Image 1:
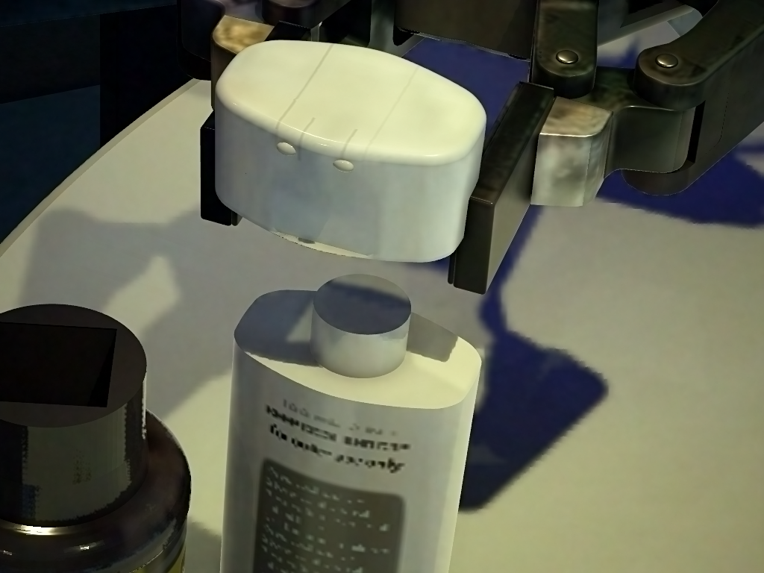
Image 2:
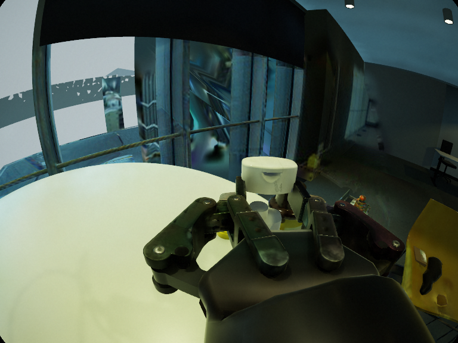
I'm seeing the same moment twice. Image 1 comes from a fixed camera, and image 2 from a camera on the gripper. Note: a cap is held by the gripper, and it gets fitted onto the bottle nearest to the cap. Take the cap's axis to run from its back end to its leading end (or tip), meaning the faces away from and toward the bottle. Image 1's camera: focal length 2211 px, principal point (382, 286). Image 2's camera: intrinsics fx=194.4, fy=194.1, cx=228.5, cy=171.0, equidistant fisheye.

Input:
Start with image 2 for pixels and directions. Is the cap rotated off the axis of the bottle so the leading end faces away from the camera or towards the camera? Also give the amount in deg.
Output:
Towards, 3.6 degrees
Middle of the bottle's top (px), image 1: (362, 303)
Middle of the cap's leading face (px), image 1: (344, 199)
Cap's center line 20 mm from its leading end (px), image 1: (349, 109)
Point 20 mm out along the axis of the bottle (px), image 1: (371, 216)
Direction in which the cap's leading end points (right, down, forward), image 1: [-0.06, 0.75, 0.66]
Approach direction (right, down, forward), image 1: [-0.09, 0.78, 0.62]
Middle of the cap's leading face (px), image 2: (267, 186)
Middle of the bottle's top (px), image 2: (258, 206)
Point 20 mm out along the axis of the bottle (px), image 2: (260, 187)
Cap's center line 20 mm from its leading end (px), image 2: (269, 165)
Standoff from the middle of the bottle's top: 21.1 mm
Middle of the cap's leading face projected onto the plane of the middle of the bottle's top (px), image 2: (264, 206)
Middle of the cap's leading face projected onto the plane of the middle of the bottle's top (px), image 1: (335, 292)
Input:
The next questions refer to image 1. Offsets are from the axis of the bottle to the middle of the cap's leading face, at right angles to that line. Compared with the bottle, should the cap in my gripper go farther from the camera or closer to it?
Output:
It should go closer to the camera.
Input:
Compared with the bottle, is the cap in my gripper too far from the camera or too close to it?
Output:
It's too far from the camera.
